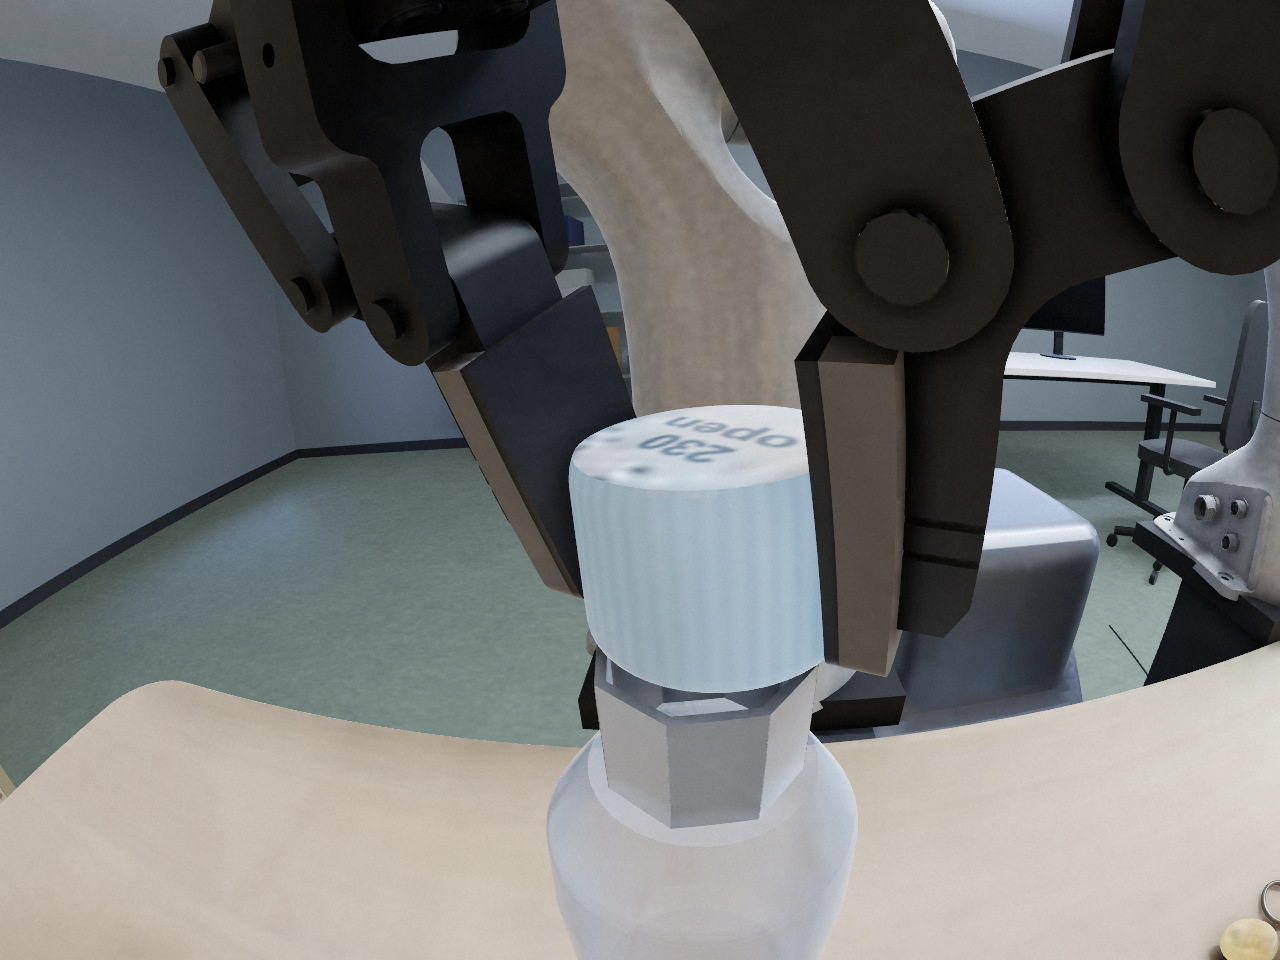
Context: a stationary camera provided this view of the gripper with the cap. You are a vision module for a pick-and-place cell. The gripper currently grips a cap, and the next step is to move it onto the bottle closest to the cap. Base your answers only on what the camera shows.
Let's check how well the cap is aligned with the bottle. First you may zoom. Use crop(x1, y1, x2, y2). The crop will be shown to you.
crop(580, 350, 1020, 790)
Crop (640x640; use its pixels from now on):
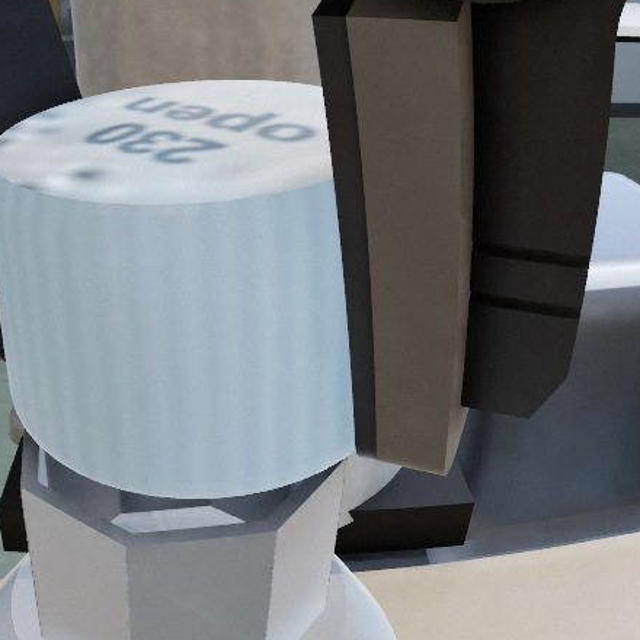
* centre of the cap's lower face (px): (206, 373)
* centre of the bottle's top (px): (178, 436)
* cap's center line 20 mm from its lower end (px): (193, 155)
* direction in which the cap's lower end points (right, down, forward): [0.11, 0.93, 0.34]
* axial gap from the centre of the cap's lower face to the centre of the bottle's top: 4 mm
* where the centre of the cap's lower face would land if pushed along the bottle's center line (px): (206, 408)
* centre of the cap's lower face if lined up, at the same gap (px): (178, 399)
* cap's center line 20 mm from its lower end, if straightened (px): (204, 151)
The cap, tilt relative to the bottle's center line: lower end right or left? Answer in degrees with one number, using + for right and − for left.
3
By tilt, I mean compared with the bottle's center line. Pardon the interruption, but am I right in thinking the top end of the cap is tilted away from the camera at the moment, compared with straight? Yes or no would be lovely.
No
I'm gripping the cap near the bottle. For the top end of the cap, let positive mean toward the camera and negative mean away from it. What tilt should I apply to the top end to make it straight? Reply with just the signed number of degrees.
-3
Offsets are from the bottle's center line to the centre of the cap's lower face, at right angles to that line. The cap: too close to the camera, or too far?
Too far
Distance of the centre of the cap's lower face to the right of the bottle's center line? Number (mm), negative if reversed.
2
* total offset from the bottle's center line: 5 mm
